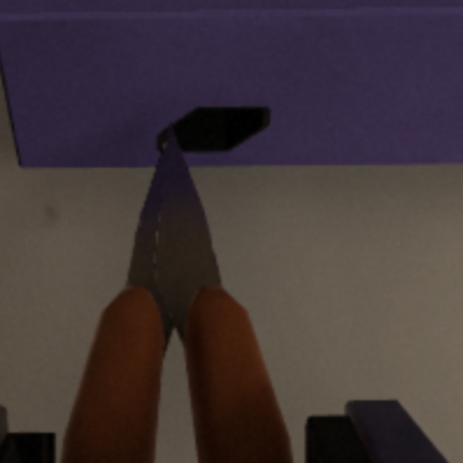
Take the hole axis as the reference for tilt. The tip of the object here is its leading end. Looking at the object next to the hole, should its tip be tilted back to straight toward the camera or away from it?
Its tip should be tilted back toward the camera.

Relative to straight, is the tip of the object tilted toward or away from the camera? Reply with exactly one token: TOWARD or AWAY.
AWAY

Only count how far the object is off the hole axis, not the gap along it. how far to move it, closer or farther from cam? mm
farther, 5.3 mm

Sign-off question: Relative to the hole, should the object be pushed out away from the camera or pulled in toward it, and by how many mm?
Out away from the camera, 5.3 mm

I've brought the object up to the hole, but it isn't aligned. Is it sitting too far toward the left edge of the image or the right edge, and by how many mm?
The left edge, 4.7 mm

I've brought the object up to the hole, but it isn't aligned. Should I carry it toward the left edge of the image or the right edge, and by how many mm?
The right edge, 4.7 mm
